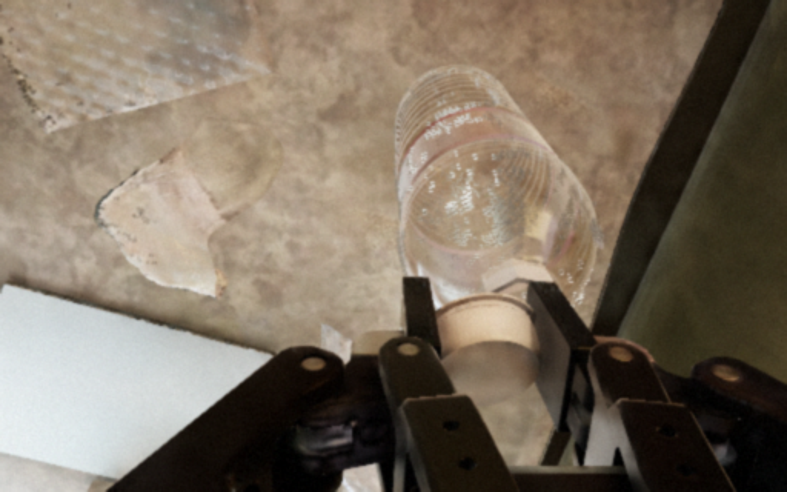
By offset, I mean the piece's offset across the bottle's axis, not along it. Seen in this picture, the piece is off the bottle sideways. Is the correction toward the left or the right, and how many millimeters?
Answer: Toward the right, 12.1 mm
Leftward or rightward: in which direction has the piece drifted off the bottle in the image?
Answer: Leftward
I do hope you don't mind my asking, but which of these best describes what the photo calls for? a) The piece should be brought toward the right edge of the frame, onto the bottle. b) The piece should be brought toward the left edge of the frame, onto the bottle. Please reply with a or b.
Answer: a
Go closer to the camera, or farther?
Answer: Farther.
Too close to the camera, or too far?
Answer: Too close.
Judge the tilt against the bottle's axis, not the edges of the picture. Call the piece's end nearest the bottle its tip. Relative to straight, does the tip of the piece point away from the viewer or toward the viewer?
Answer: toward
